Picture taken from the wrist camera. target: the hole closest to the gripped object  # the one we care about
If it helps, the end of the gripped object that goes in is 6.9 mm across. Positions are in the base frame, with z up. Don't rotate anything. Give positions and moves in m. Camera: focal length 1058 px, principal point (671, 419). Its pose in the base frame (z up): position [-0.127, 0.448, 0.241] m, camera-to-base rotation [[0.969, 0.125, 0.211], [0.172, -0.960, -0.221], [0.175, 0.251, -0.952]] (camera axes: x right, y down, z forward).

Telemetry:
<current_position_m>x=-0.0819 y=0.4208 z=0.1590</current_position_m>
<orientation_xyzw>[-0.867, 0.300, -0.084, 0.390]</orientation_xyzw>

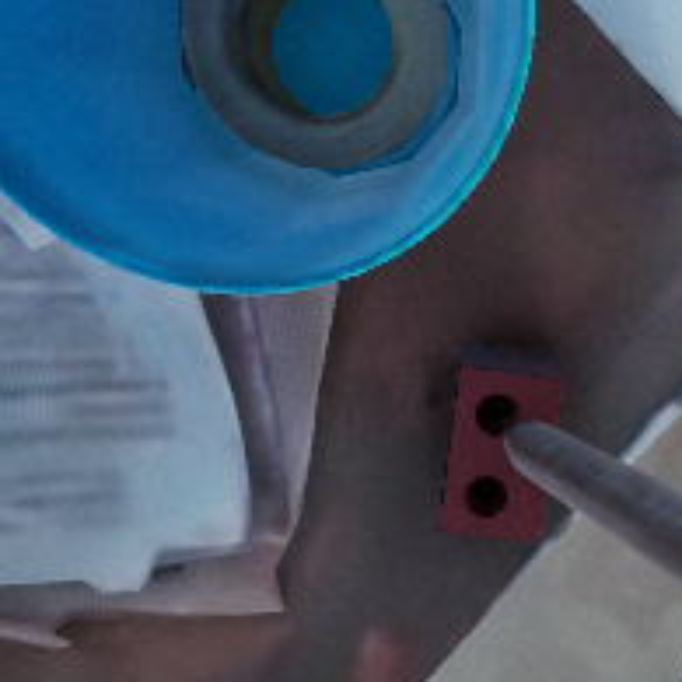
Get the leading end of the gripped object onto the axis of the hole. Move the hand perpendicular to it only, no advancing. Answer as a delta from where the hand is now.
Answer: x=-0.0017 y=0.0008 z=0.0000
